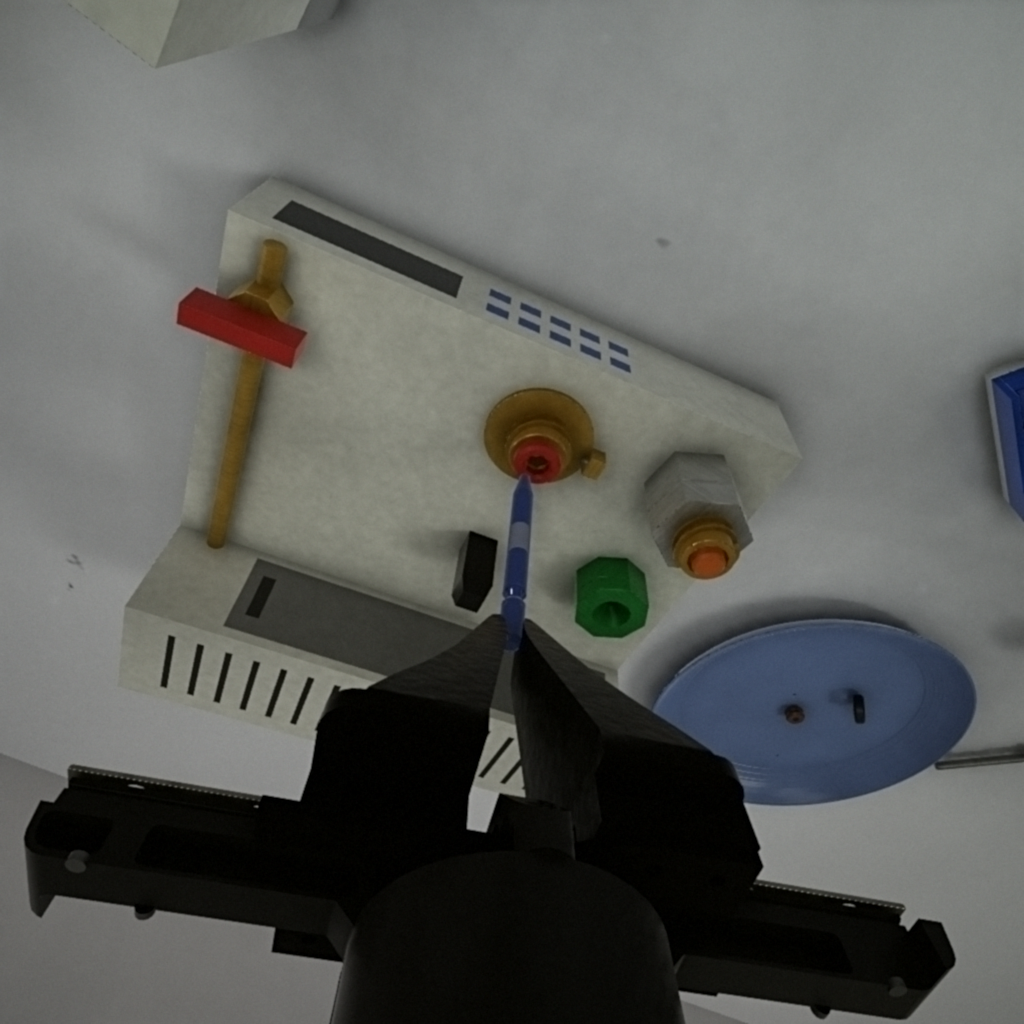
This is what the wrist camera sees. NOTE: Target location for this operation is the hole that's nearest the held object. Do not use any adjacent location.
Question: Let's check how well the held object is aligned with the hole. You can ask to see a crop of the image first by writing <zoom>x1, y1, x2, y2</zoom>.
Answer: <zoom>470, 430, 580, 540</zoom>
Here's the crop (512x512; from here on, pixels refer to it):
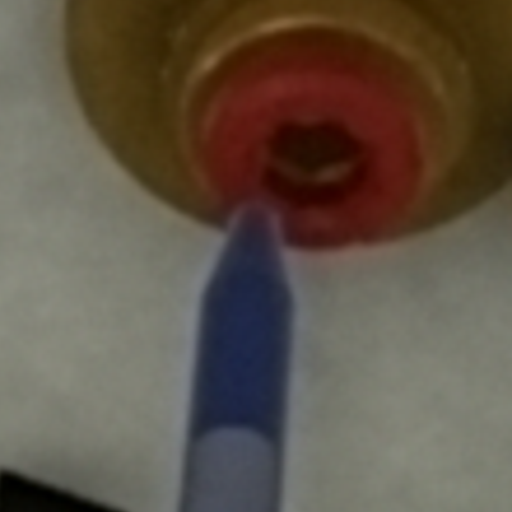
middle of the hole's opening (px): x=311, y=172
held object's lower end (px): x=255, y=217
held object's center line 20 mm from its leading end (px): x=240, y=386
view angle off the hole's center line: 35 deg
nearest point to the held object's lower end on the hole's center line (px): x=310, y=188
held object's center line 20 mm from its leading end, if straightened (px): x=243, y=372
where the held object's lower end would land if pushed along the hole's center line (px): x=256, y=201

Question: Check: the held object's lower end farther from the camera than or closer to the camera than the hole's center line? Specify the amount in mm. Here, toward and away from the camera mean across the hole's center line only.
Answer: 3 mm farther

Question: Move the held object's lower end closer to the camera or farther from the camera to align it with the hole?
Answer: closer

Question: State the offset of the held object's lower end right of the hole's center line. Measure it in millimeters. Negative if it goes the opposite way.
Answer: -4

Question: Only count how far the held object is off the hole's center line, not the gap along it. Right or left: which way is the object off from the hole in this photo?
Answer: It's off to the left.

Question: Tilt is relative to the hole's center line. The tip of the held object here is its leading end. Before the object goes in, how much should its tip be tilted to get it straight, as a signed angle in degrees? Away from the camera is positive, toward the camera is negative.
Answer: +4°
